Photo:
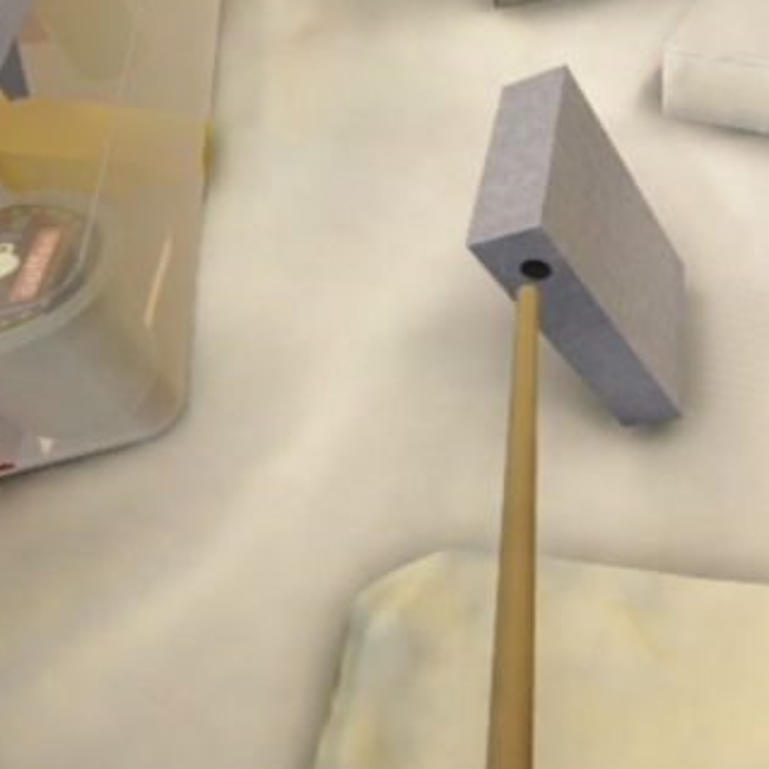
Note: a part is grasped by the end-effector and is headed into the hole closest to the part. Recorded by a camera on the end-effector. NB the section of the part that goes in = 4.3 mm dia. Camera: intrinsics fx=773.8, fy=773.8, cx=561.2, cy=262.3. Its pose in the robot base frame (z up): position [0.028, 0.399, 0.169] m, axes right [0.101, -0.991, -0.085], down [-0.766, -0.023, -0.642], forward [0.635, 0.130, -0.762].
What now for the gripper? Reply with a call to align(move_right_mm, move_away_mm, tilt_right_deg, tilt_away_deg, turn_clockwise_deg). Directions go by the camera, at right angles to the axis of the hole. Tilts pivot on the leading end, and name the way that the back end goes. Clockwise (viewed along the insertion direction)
align(0.9, 3.2, -5, 10, 0)
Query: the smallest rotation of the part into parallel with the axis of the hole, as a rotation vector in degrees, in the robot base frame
[0, -9, -7]
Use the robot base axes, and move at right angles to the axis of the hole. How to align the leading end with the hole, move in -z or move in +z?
-z
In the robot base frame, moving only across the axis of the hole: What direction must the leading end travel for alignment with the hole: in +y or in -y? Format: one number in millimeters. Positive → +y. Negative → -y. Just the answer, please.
-0.2
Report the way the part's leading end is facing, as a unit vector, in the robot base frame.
[0.98, 0.12, -0.15]
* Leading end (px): (527, 291)
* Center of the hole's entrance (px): (535, 269)
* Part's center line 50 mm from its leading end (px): (517, 561)
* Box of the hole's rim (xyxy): [520, 259, 551, 279]
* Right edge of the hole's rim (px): (551, 272)
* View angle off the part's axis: 43 degrees
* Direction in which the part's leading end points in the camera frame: [-0.01, -0.66, 0.75]
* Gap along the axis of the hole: 7.7 mm
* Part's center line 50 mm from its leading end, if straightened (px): (479, 584)
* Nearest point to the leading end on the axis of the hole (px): (530, 303)
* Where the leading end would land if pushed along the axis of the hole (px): (532, 258)
